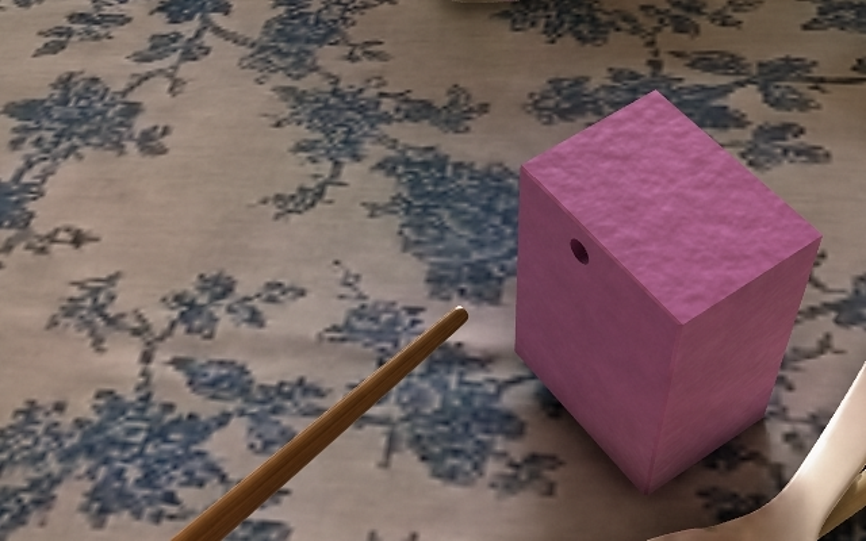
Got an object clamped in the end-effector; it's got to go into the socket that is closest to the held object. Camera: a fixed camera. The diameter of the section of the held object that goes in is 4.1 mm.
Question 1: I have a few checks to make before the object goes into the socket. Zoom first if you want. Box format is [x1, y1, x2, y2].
[280, 120, 630, 470]
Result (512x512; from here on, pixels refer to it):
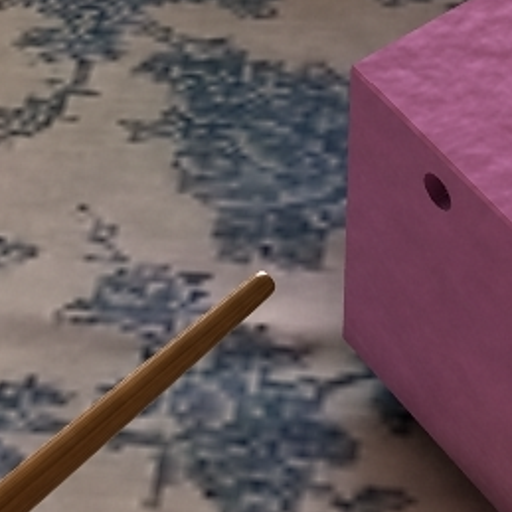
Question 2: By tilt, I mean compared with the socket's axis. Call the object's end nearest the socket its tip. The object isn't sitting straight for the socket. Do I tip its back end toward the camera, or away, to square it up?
Toward
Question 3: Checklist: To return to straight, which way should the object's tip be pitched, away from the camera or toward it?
The tip should be pitched 3° away from the camera.
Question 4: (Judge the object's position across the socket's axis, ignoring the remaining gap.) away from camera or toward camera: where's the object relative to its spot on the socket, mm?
toward camera, 2.7 mm
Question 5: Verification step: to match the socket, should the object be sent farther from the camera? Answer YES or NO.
YES
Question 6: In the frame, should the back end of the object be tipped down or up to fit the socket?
up
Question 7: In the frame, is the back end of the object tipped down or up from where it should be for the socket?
down
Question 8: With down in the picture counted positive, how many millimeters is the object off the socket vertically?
-1.3 mm
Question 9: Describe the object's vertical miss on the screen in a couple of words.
Too far up
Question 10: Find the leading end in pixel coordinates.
(269, 279)
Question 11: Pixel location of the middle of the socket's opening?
(437, 191)
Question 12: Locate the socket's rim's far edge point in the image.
(429, 196)
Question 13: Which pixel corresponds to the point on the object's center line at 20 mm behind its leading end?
(137, 392)
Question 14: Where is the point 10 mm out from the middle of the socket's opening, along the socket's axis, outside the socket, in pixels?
(370, 231)
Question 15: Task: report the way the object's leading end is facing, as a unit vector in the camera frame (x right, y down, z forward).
[0.74, -0.61, 0.28]
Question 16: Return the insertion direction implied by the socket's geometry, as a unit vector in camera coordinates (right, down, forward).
[0.82, -0.47, 0.32]
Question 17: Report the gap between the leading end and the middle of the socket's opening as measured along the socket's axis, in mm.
24.8
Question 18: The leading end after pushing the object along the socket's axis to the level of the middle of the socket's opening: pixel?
(440, 177)
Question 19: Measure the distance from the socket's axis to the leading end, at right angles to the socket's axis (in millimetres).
3.0
